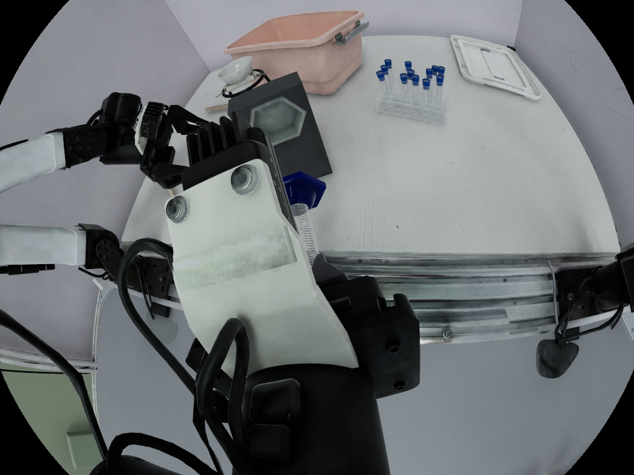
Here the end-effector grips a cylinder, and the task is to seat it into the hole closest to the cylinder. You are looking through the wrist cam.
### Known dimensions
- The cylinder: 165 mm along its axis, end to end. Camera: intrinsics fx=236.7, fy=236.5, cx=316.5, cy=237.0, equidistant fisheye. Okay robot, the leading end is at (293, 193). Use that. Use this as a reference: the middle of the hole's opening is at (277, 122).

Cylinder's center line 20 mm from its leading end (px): (297, 212)
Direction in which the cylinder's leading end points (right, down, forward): [-0.22, -0.89, 0.40]
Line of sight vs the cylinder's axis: 54°
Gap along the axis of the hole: 109 mm
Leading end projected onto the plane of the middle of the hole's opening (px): (277, 122)
